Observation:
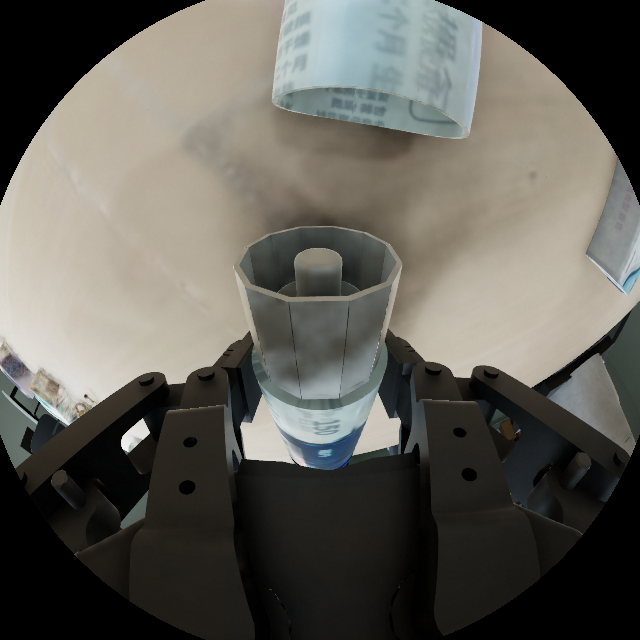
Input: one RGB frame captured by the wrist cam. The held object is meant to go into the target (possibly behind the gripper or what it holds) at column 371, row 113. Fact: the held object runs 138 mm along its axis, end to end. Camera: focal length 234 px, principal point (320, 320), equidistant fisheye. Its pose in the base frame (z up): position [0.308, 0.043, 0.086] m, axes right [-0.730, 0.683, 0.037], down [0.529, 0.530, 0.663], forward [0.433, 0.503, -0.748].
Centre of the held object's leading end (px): (317, 251)
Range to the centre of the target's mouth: 6.4 cm
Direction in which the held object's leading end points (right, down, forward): [-0.01, -0.74, -0.67]
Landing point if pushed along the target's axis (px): (335, 99)
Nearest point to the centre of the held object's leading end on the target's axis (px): (350, 241)
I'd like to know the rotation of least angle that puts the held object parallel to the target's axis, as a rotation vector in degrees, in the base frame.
[0, 0, -6]
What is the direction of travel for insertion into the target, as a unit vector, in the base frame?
[-0.75, -0.66, 0.00]
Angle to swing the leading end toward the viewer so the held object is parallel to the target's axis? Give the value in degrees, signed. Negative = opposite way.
-1.3
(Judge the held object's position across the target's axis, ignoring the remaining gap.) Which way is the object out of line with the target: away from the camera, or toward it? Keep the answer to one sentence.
It is out of line toward the camera.
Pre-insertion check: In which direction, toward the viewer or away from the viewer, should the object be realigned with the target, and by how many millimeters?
Away from the viewer, 10.5 mm
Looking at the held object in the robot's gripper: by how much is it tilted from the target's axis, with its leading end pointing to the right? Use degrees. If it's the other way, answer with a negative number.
-6.1
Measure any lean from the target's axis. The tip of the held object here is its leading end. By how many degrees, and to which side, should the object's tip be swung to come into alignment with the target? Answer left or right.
6.1 degrees, right
